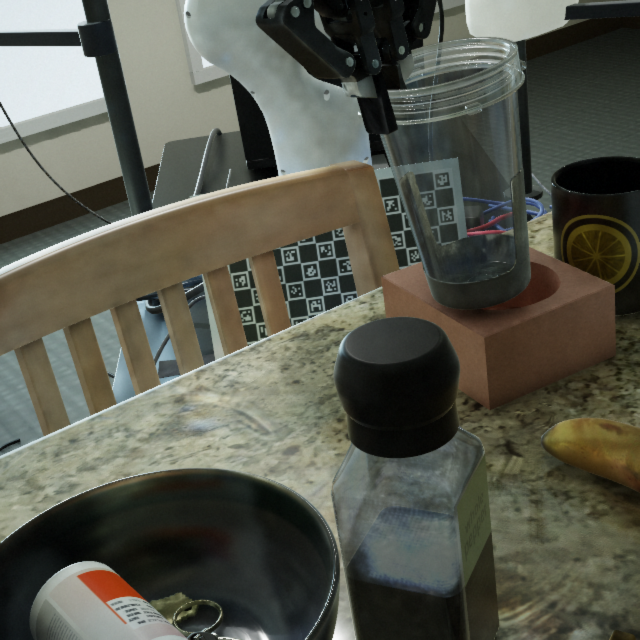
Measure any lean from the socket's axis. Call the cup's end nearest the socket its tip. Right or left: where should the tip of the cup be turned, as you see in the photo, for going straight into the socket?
left

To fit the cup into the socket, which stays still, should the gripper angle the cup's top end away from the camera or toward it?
Angle the top end 2 degrees away from the camera.

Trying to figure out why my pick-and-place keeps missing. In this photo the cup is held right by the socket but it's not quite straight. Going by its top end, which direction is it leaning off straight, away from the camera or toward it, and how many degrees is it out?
Toward the camera, 2°

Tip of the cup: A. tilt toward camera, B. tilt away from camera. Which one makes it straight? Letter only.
A

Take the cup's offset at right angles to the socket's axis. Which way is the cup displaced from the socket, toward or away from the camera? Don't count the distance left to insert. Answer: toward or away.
toward

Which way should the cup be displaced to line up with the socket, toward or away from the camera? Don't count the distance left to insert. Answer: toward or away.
away

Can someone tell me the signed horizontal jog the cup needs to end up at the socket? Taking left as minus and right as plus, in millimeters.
+14.1 mm

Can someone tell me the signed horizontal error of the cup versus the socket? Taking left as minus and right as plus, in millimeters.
-14.1 mm
